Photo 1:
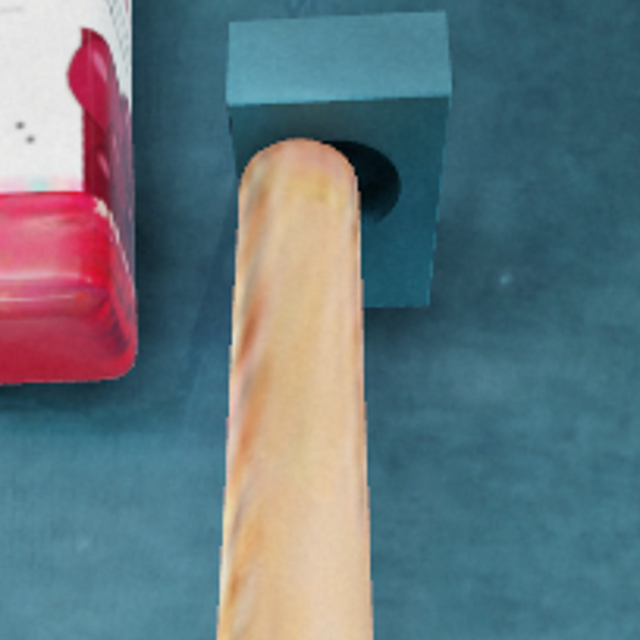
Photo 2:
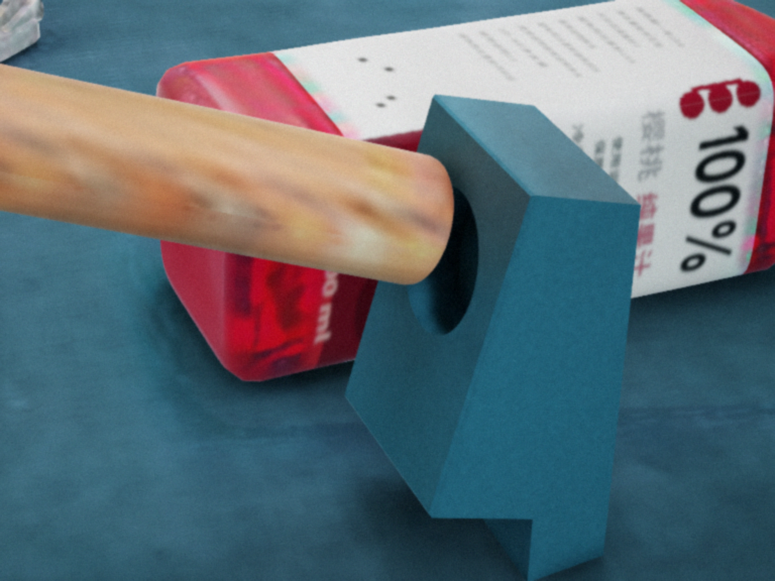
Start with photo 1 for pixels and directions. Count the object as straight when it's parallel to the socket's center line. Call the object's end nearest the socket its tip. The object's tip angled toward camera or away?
away
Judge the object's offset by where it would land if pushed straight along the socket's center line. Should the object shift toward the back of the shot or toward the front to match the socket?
Toward the back
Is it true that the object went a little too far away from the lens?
No
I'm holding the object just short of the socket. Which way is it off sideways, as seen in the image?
Left.
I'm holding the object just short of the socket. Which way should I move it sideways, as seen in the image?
Right.
